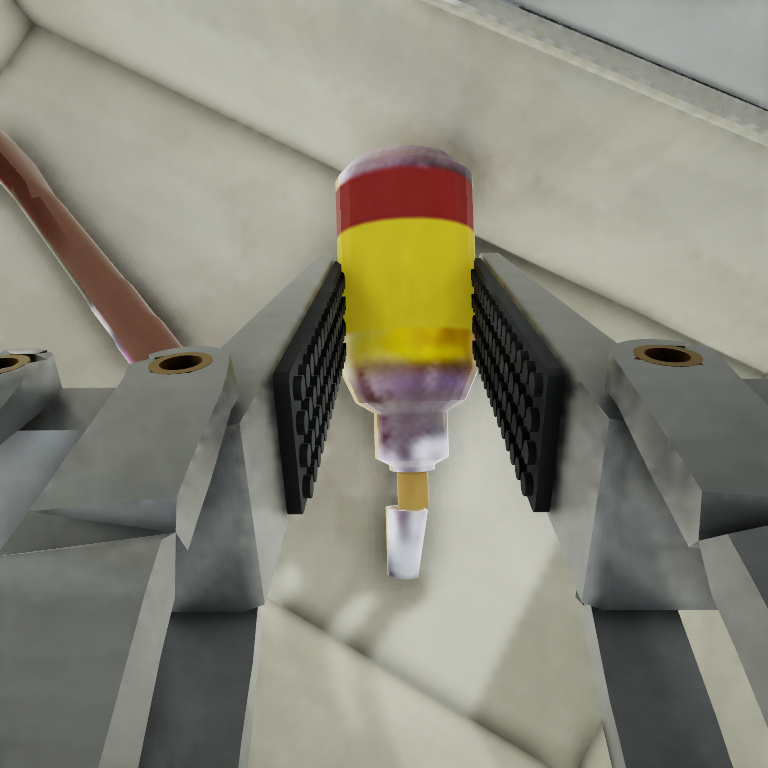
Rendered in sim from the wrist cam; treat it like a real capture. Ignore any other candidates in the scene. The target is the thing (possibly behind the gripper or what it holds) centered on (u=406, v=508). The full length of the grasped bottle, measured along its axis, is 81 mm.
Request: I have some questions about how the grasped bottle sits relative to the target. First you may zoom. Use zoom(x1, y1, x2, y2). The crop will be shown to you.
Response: zoom(320, 350, 510, 540)
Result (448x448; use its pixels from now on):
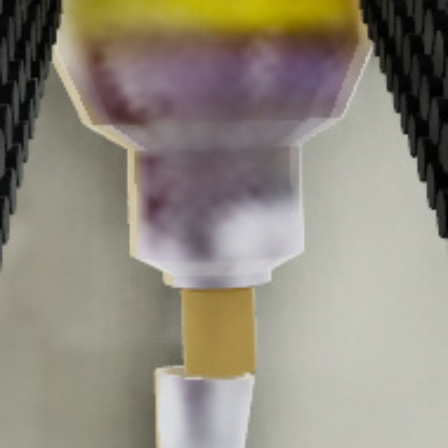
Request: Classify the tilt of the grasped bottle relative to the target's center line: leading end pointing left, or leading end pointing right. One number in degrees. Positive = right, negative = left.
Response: +5.0
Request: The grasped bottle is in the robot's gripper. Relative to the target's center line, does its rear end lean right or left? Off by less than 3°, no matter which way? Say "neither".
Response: Left
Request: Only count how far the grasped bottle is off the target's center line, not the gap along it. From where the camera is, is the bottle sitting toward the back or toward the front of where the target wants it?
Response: front
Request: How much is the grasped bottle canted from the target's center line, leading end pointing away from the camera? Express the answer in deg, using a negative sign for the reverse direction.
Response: +4.5
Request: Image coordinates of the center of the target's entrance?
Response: [204, 373]
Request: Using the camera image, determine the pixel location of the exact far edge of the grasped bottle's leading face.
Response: [220, 361]
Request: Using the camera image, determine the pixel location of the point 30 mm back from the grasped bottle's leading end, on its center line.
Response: [211, 71]
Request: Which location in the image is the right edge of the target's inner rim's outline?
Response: [245, 376]
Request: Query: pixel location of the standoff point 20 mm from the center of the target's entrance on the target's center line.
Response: [215, 186]
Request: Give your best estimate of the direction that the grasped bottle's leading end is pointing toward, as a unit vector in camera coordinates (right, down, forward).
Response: [0.03, 1.00, -0.02]
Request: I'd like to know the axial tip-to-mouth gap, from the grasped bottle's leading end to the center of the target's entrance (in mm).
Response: 1.6 mm
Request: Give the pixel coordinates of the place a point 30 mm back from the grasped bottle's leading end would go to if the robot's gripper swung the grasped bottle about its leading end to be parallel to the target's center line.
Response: [237, 72]
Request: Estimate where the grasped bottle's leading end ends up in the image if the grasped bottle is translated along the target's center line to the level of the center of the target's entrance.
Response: [219, 385]
